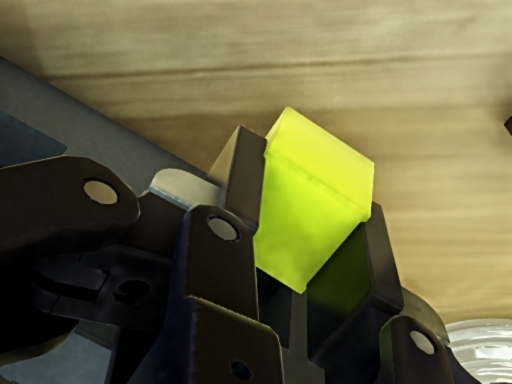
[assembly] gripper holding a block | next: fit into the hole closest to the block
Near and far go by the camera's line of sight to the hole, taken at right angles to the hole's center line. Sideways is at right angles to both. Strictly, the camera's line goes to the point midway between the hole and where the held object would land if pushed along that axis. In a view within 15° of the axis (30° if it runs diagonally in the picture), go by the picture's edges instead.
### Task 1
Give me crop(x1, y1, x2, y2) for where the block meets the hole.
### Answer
crop(80, 84, 380, 384)
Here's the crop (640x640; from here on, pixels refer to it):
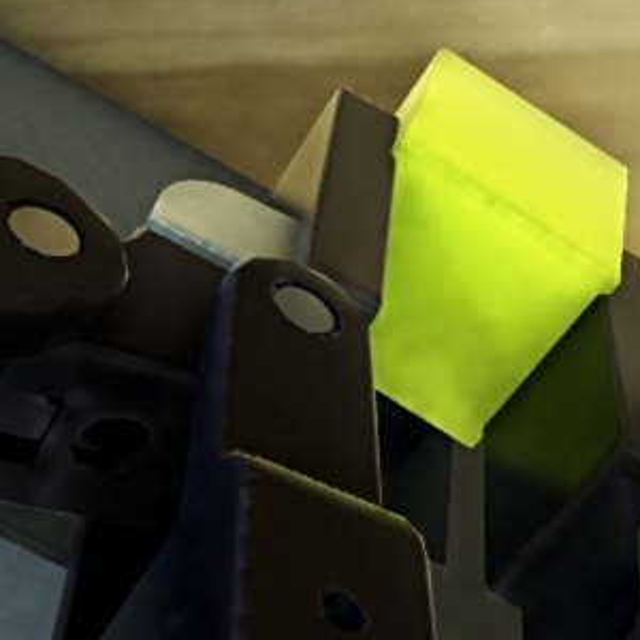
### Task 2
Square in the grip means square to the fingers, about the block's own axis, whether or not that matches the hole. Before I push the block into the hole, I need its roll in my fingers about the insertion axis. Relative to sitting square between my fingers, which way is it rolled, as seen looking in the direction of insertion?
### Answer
Clockwise
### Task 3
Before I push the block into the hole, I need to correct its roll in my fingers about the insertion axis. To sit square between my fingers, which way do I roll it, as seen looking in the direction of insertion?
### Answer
Counterclockwise
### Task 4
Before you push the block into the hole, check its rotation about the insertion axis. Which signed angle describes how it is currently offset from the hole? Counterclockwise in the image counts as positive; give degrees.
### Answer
-6°
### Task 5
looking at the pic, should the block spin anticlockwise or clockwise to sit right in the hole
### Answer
anticlockwise
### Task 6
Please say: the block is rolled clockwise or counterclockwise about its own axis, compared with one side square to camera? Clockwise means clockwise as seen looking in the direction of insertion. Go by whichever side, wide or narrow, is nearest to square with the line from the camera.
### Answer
Counterclockwise
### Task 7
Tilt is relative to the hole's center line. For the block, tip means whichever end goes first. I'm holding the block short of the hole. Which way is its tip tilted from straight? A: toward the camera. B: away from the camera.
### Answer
B
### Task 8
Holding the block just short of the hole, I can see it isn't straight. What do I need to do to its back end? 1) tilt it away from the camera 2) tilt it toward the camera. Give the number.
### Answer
1
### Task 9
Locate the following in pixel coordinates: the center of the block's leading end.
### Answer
[394, 324]
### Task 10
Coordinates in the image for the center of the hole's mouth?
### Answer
[344, 419]
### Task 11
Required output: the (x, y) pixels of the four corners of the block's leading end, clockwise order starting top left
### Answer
[326, 212], [499, 322], [471, 451], [269, 325]
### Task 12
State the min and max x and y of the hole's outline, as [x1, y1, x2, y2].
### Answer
[207, 289, 455, 567]
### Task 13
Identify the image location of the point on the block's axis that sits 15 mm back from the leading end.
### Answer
[465, 232]
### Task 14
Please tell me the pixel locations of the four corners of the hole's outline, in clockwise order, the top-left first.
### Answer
[256, 289], [455, 399], [445, 567], [207, 443]
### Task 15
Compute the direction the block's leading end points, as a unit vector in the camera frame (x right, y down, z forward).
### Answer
[-0.51, 0.70, 0.51]
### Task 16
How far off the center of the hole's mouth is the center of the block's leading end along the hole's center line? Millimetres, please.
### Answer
14.8 mm
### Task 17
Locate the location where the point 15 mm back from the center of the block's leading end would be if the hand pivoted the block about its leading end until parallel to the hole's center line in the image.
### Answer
[467, 230]
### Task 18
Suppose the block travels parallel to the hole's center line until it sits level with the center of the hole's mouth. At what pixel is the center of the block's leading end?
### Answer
[329, 408]
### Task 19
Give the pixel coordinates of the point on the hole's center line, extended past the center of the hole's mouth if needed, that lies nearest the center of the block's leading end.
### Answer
[410, 335]
